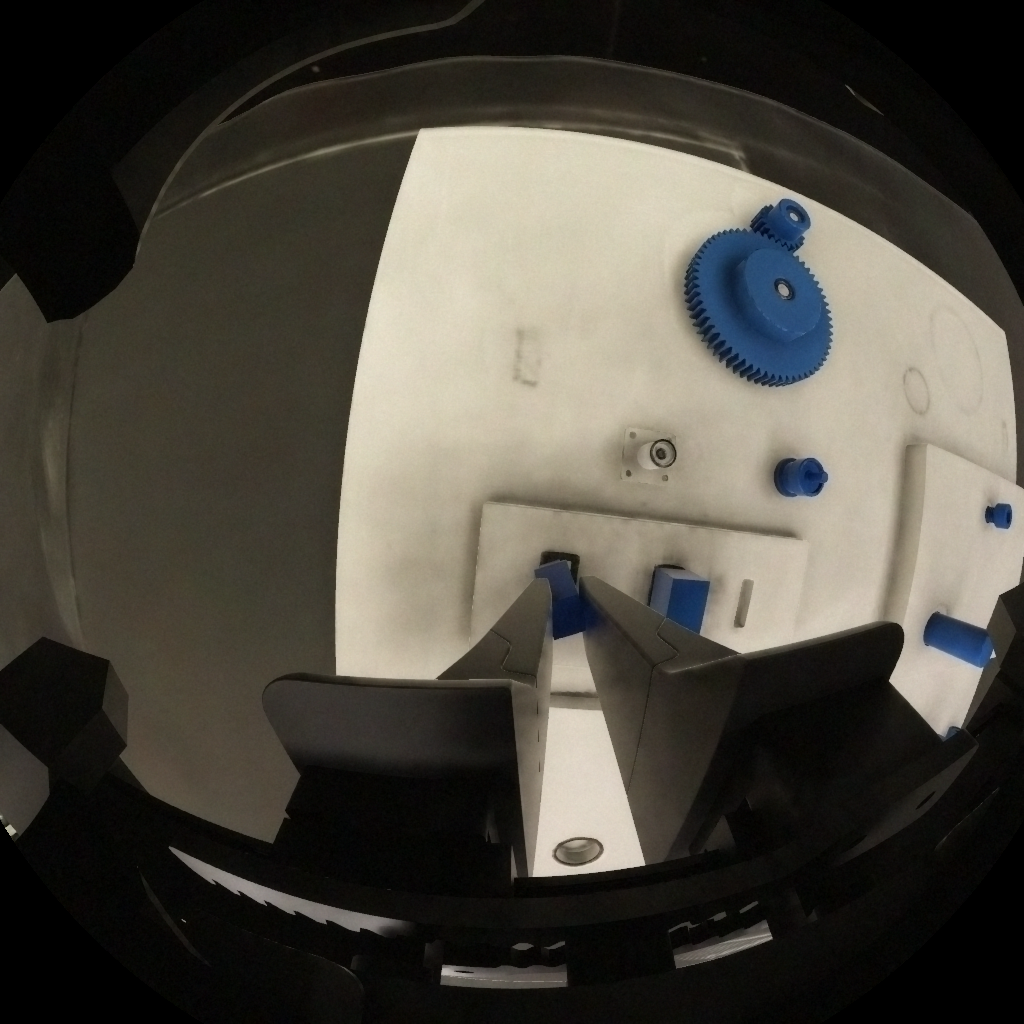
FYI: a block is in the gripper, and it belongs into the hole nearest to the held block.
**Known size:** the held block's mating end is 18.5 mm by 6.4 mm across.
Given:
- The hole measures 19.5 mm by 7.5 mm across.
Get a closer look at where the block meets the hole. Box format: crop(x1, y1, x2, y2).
crop(490, 530, 620, 660)
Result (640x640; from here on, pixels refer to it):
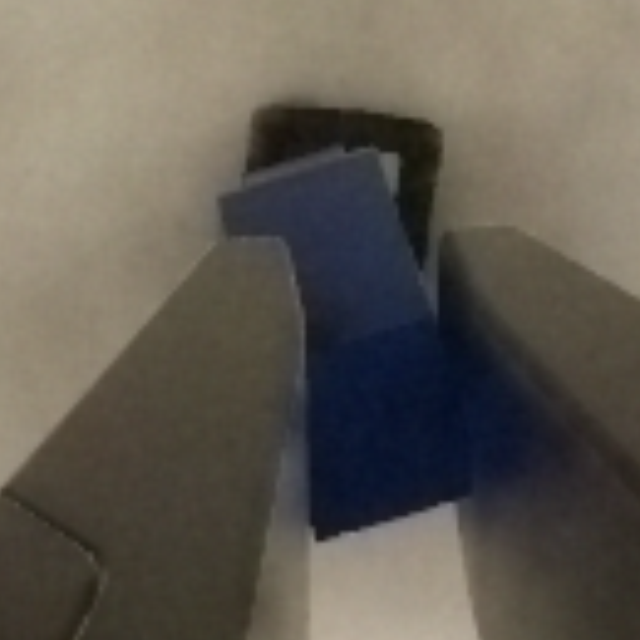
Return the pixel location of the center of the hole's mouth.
(323, 299)
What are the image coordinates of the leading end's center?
(334, 298)
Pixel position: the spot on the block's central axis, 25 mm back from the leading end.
(371, 421)
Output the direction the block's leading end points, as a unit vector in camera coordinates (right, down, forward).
[0.03, -0.06, 1.00]
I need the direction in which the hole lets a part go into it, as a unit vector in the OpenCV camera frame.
[0.04, -0.06, 1.00]
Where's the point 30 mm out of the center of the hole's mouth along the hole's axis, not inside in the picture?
(365, 455)
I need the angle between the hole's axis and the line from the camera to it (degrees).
15°
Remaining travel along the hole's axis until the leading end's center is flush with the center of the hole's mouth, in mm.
0.3 mm
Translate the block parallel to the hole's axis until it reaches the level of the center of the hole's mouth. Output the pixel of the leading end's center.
(334, 297)
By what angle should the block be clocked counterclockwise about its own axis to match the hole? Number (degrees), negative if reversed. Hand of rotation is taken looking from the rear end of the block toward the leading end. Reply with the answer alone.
-24
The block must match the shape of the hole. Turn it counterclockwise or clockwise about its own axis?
Clockwise
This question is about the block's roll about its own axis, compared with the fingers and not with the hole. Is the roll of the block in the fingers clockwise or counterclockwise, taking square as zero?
Counterclockwise
